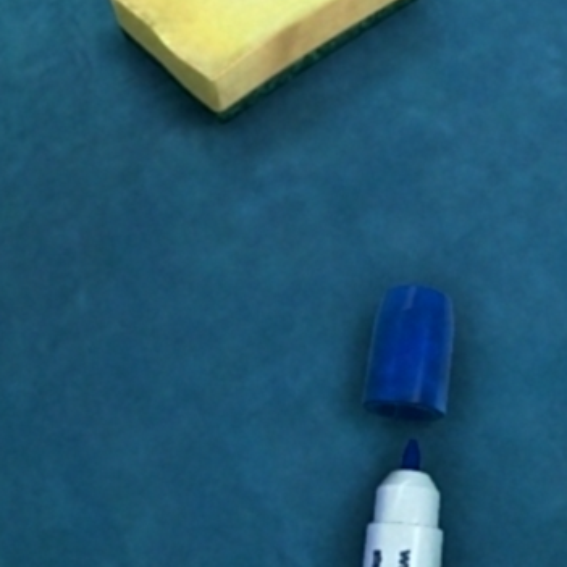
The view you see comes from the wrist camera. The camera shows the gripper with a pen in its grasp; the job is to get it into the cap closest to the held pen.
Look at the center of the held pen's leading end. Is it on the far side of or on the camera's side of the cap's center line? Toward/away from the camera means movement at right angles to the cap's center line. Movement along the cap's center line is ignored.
Camera's side

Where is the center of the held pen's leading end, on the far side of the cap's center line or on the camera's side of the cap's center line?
Camera's side

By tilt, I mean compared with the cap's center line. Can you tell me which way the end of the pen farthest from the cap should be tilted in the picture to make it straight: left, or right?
Left

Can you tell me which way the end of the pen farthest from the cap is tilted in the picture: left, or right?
Right

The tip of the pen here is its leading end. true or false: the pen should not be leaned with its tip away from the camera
true

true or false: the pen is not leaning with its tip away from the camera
false

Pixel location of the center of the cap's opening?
[403, 412]

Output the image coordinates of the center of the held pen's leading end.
[413, 440]

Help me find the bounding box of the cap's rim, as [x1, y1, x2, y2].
[373, 404, 433, 419]

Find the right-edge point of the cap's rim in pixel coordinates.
[432, 416]

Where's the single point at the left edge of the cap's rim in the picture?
[373, 408]

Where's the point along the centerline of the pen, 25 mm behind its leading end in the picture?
[403, 551]

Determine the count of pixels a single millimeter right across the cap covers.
4.4

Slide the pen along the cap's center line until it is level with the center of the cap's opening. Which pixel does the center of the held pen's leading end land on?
[416, 409]

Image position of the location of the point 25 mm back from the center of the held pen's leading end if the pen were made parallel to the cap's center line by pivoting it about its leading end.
[399, 551]
